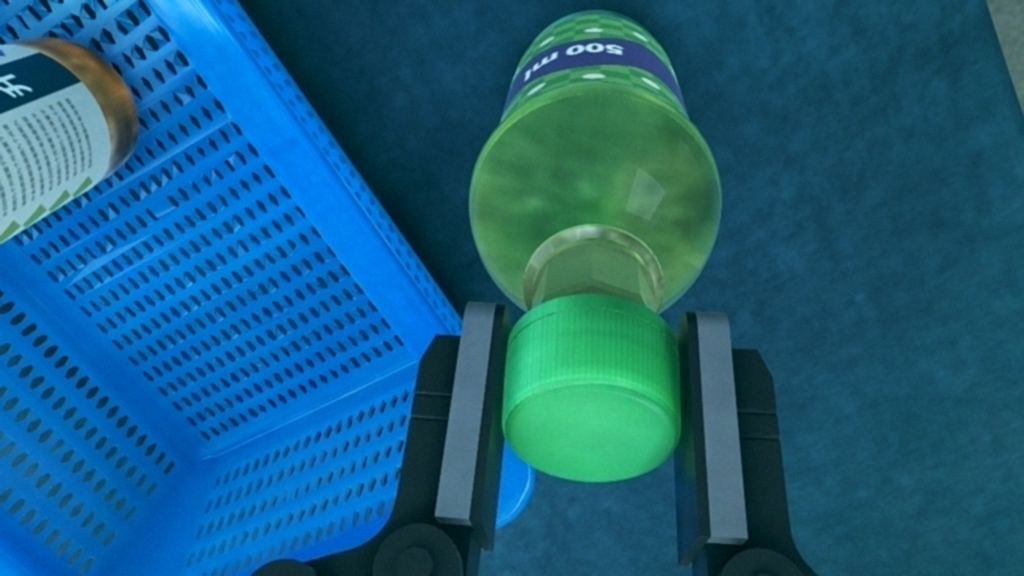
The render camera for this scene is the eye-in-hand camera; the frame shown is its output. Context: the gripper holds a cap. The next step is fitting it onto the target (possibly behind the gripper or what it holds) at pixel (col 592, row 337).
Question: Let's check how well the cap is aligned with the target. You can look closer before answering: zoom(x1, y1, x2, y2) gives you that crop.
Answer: zoom(430, 190, 760, 520)
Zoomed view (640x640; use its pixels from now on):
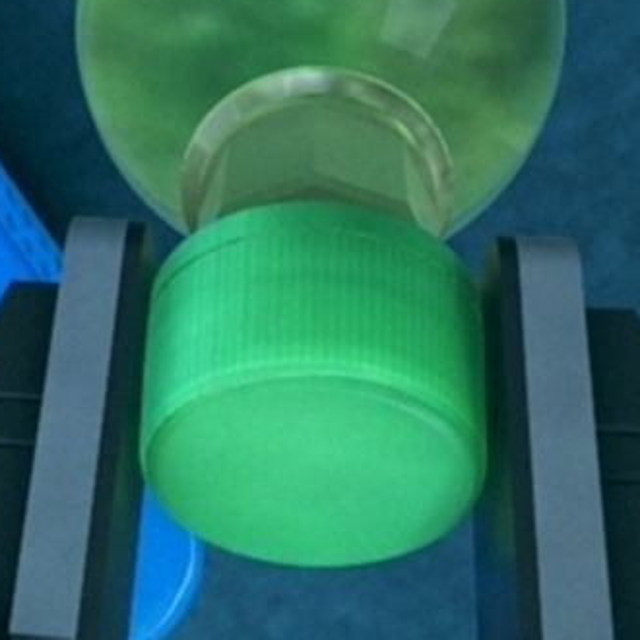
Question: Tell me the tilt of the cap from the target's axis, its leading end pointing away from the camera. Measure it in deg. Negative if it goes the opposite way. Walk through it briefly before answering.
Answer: If it were straight, the cap would be seen about 34° from end-on
It's seen about 49° from end-on
Its tail end leans 49 - 34 = 15° further from the camera, so its leading end points nearer to the camera
Answer: -15
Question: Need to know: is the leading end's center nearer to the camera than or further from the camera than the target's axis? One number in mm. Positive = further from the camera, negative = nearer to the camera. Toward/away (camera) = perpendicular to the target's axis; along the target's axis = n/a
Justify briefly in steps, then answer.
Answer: Leading end at x=313, y=315, target at x=314, y=285
Gap along the axis ≈ 9.5 mm
Pushed straight on, it lands at x=313, y=261
Its miss has a component of 24.4 px nearer to the camera
Scale that way ≈ 8.52 px/mm
Offset = 24.4 / 8.52 = 2.9 mm
Answer: -2.9
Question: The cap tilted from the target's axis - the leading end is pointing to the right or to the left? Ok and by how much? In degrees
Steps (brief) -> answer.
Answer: Leading end at x=313, y=315
10 mm back along its center line: x=312, y=401
If it were straight, that would be at x=313, y=379
The difference has a component of 1.6 px to the left
At about 11.48 px/mm, that's 1.6 / 11.48 = 0.1 mm
Its tail end leans asin(0.1 / 10) = 1° that way, so its leading end points to the right
Answer: Right, 1°
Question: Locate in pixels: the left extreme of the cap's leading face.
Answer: x=150, y=311
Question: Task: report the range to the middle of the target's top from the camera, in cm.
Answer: 14.4 cm
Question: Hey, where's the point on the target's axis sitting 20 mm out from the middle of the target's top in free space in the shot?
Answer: x=314, y=409
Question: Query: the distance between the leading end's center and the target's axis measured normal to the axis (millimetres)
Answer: 2.9 mm
